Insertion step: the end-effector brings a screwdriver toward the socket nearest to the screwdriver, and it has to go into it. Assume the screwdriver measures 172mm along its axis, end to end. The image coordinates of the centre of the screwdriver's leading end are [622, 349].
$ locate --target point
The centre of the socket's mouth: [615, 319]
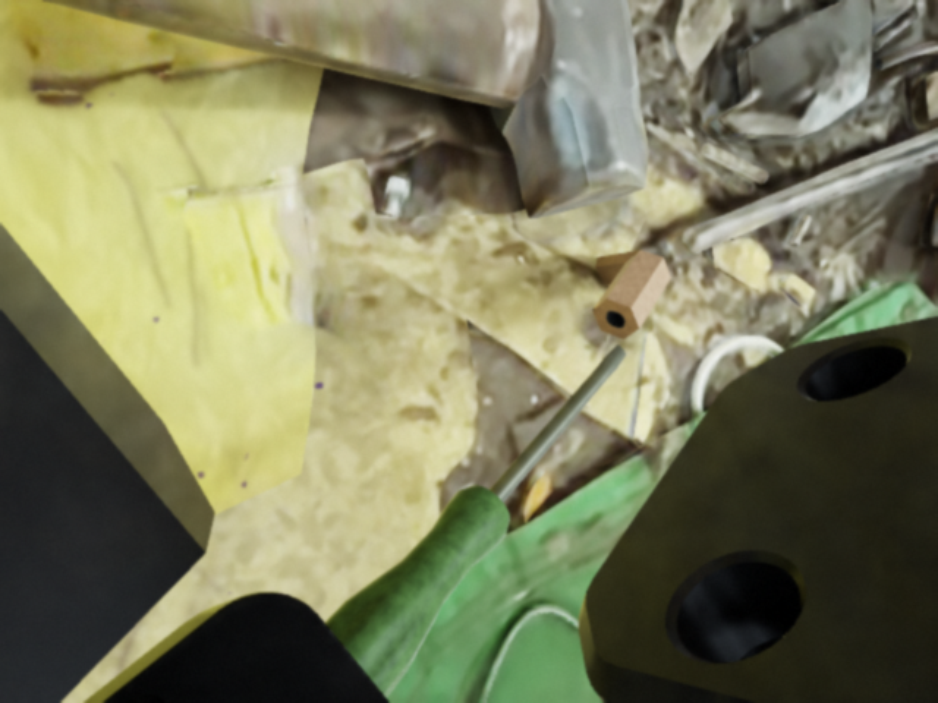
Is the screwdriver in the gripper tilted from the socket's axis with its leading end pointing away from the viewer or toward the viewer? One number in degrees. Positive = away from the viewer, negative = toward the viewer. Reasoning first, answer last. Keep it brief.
If it were straight, the screwdriver would be seen about 46° from end-on
It's seen about 45° from end-on
Its rear end leans 46 - 45 = 1° toward the viewer, so its leading end points away from the viewer
Final answer: 1

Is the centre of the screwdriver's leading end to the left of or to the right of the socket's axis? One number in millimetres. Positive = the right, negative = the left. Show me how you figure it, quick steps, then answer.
Leading end at [622, 349], socket at [615, 319]
Gap along the axis ≈ 9.5 mm
Pushed straight in, it lands at [633, 331]
Its miss has a component of 21.5 px to the right
Scale that way ≈ 3.12 px/mm
Offset = 21.5 / 3.12 = 6.9 mm
Final answer: 6.9

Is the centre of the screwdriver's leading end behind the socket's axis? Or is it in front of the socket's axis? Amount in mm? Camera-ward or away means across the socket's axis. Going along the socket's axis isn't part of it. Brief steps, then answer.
Leading end at [622, 349], socket at [615, 319]
Gap along the axis ≈ 9.5 mm
Pushed straight in, it lands at [633, 331]
Its miss has a component of 1.1 px away from the viewer
Scale that way ≈ 2.22 px/mm
Offset = 1.1 / 2.22 = 0.5 mm
Final answer: Behind, 0.5 mm

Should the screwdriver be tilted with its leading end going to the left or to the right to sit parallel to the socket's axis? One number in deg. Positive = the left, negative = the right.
6

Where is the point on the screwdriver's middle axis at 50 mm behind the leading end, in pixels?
[536, 448]

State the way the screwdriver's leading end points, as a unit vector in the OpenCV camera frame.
[0.60, -0.54, 0.59]

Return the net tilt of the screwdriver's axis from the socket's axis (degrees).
6°
